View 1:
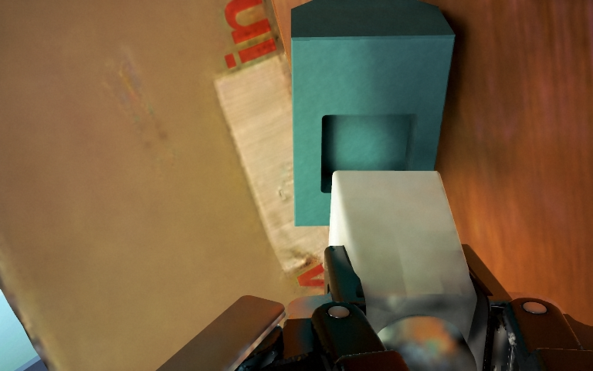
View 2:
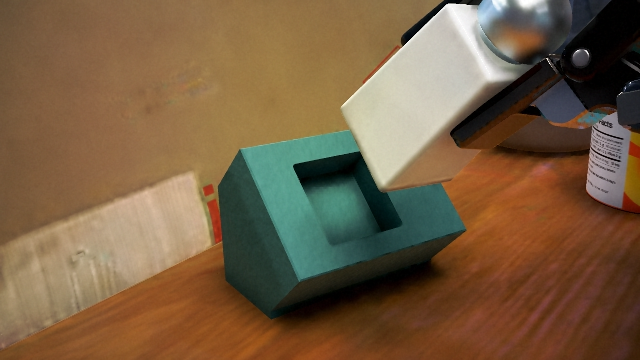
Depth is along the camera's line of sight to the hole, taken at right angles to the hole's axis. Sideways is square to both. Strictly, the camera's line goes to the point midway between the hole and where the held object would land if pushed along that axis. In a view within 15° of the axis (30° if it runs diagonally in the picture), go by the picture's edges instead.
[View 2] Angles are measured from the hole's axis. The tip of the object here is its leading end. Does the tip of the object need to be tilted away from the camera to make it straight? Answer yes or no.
yes
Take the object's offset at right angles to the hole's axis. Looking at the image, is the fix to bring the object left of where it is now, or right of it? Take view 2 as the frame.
The fix is to bring it left.
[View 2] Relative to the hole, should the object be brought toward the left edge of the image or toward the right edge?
It should be brought toward the left edge.
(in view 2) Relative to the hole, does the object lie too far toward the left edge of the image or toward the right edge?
It lies too far toward the right edge.
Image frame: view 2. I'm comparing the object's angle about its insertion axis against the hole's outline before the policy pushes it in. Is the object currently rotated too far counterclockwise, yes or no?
No.
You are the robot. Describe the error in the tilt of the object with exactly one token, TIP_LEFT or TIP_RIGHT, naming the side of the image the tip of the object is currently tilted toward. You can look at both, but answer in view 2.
TIP_LEFT
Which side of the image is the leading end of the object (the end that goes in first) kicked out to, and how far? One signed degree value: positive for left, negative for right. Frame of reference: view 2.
3°
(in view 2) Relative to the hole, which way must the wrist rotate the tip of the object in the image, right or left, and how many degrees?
Right, 3 degrees
